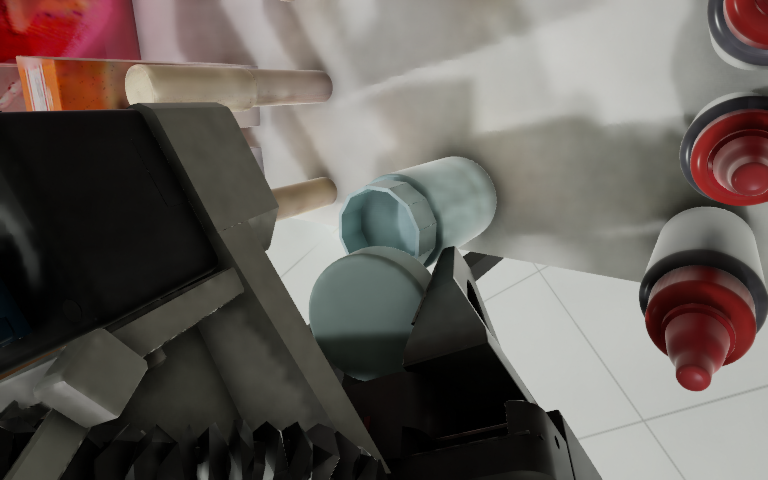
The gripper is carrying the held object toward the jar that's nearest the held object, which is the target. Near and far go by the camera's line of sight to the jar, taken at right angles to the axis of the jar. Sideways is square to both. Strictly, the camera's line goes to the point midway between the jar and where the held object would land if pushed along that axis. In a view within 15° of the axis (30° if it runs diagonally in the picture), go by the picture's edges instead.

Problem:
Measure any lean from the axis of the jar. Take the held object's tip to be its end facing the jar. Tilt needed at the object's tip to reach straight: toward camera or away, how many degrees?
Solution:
Toward, 16°
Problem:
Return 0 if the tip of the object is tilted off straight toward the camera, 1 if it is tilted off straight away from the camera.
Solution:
1
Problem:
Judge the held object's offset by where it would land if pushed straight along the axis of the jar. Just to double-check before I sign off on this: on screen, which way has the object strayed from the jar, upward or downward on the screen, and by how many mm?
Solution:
Downward, 23 mm
